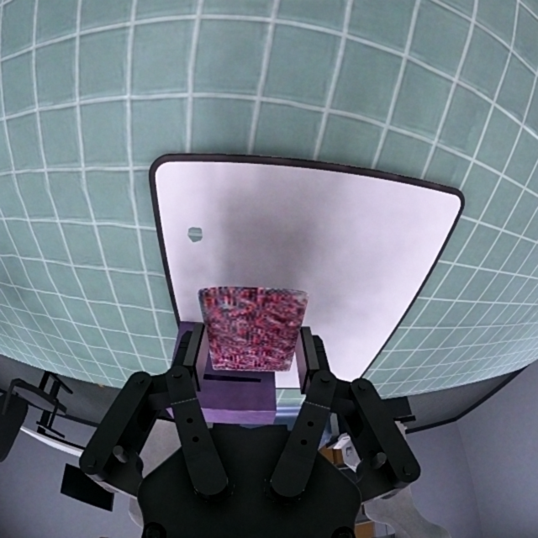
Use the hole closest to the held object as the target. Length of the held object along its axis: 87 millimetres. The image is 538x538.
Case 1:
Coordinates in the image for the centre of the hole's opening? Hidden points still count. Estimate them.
[223, 377]
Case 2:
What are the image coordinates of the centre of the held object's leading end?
[251, 370]
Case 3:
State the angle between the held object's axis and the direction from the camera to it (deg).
28
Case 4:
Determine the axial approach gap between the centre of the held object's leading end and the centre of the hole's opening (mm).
19
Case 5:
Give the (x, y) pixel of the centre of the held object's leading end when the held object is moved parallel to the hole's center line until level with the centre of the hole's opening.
[251, 381]
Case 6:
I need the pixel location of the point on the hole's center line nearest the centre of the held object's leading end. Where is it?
[221, 366]
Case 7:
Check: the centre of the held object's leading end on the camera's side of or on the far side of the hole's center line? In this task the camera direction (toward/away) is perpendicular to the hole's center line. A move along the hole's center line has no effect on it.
Camera's side
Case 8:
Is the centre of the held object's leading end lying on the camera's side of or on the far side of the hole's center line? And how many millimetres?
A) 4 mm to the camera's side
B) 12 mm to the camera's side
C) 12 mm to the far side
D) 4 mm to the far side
A
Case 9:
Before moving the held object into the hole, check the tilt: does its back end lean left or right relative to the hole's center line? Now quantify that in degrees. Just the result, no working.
1° left
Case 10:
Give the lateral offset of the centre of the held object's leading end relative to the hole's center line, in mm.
22
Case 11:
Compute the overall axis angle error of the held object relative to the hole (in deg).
1
